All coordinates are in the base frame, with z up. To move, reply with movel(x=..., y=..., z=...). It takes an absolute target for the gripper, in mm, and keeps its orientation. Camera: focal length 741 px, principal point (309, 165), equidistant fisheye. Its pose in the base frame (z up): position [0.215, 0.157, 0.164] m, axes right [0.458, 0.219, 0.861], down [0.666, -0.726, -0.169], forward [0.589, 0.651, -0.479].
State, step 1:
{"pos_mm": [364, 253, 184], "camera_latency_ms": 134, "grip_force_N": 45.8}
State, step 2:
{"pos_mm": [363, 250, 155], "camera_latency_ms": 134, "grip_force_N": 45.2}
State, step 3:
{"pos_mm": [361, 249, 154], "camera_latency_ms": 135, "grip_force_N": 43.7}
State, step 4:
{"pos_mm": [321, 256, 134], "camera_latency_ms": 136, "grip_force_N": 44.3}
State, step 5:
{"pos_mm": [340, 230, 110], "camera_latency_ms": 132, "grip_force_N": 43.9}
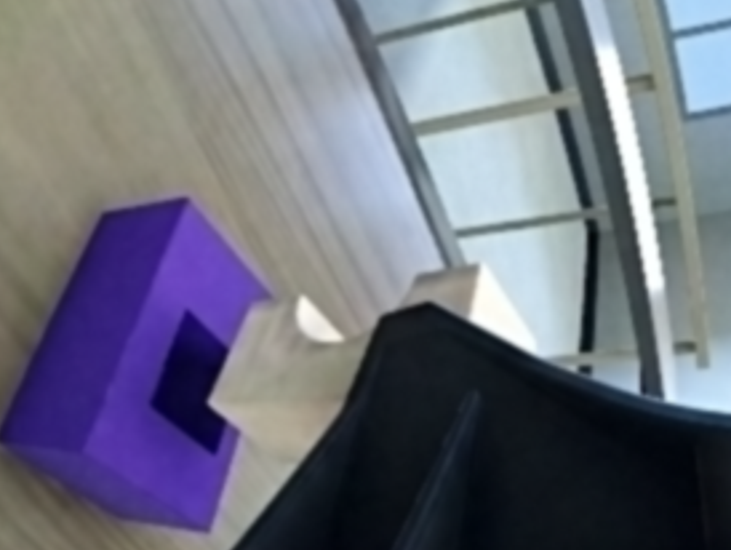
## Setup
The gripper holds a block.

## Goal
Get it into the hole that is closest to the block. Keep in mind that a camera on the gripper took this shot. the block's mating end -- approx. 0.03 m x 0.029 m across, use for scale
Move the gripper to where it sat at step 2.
movel(x=363, y=250, z=155)
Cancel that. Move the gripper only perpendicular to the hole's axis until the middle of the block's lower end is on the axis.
movel(x=348, y=235, z=110)
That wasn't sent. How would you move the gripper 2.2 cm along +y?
movel(x=340, y=252, z=110)
